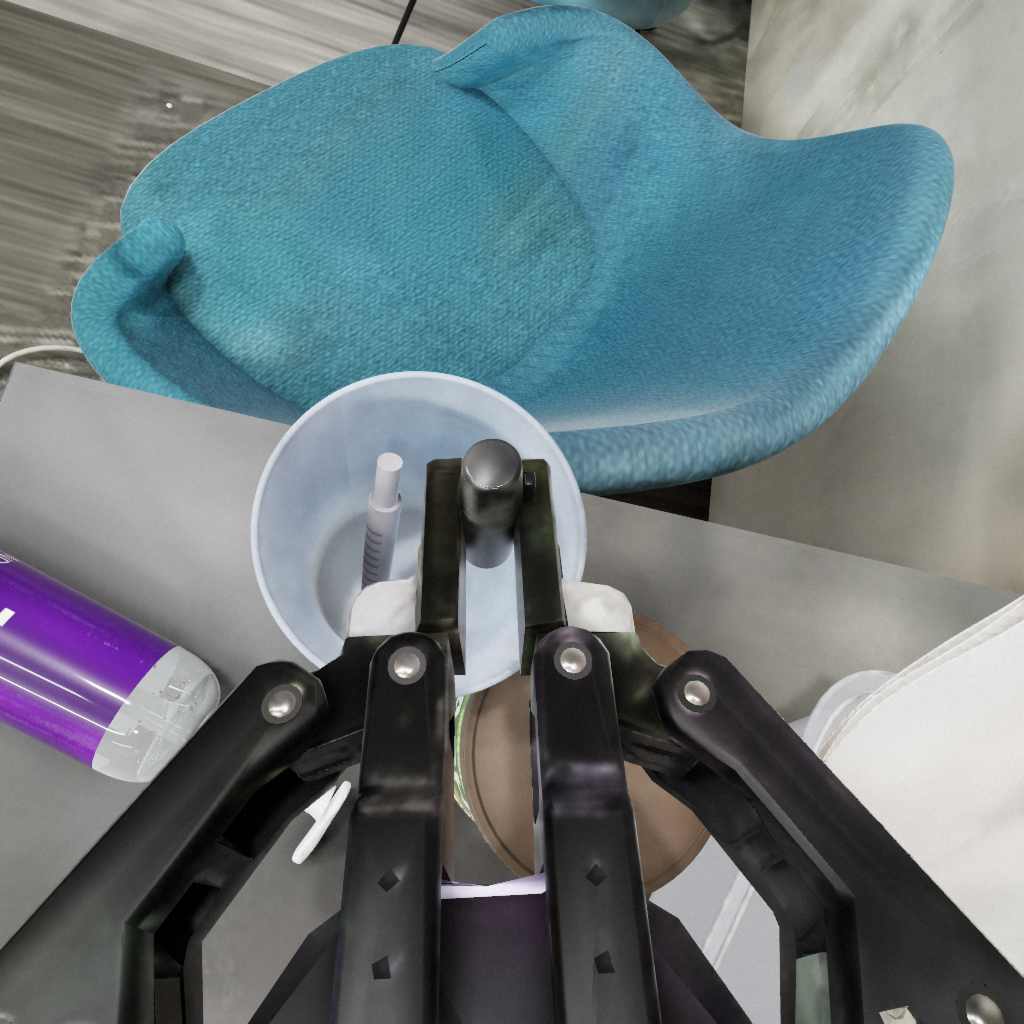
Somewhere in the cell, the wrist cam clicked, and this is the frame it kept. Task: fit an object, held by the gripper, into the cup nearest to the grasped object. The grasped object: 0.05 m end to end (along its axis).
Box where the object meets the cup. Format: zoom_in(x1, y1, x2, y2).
zoom_in(120, 360, 720, 960)
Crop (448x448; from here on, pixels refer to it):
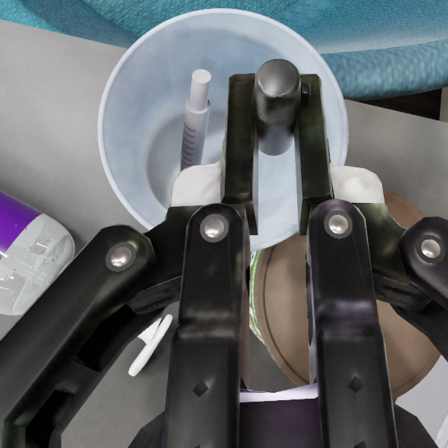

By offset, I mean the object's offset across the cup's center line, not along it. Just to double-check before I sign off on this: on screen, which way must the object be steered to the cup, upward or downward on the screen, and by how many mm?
Upward, 8.6 mm

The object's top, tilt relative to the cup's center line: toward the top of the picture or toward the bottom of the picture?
up

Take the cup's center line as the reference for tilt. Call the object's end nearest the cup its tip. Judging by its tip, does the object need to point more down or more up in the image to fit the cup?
up

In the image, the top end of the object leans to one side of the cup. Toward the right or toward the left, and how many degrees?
Toward the left, 11°

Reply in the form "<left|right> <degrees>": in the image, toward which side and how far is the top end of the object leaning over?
left 11
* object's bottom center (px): [273, 136]
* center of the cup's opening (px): [230, 124]
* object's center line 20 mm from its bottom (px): [275, 117]
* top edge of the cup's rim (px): [233, 12]
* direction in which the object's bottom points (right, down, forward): [-0.05, 0.31, 0.95]
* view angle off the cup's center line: 13°

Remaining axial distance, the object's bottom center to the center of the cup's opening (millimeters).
Unclear when looking along the axis: about 17 to 36 mm. A look from the side would settle it.
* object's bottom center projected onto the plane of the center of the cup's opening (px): [258, 149]
